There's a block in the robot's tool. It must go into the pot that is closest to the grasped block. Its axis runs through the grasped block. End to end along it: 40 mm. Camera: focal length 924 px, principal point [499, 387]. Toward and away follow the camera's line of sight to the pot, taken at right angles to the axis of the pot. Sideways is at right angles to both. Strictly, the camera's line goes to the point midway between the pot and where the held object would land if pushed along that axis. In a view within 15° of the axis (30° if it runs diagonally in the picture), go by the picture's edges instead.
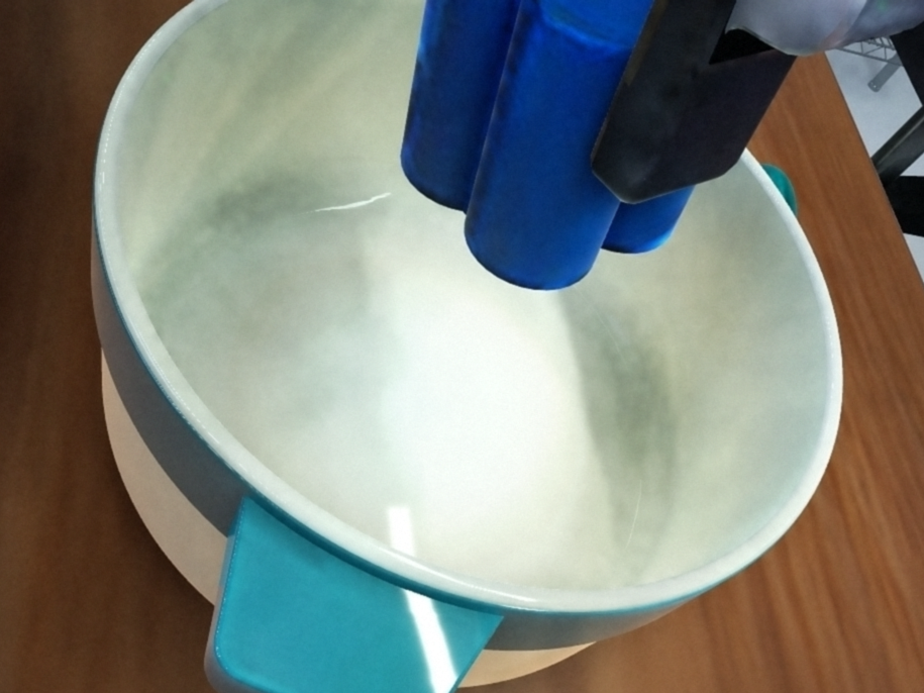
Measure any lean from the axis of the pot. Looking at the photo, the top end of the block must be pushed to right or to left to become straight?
right
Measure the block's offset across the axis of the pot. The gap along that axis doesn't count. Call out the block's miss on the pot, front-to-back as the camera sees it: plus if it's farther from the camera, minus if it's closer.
+3 mm
